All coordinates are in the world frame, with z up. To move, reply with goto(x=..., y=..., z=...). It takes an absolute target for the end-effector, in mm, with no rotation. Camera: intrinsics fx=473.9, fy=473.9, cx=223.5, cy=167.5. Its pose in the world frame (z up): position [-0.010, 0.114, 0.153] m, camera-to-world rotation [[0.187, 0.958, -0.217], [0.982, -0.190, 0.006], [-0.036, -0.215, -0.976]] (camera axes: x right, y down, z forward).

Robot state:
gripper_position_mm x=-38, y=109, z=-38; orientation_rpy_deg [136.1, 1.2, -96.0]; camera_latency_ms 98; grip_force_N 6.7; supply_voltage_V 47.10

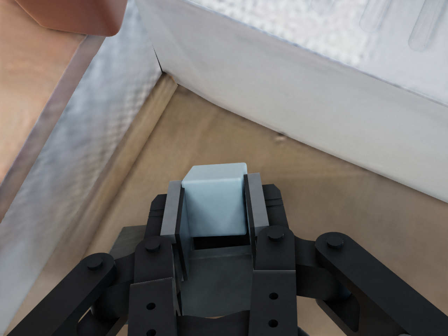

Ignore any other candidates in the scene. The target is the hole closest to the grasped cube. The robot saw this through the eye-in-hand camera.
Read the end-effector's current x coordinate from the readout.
-38
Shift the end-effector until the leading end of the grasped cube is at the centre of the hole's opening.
goto(x=-34, y=108, z=-36)
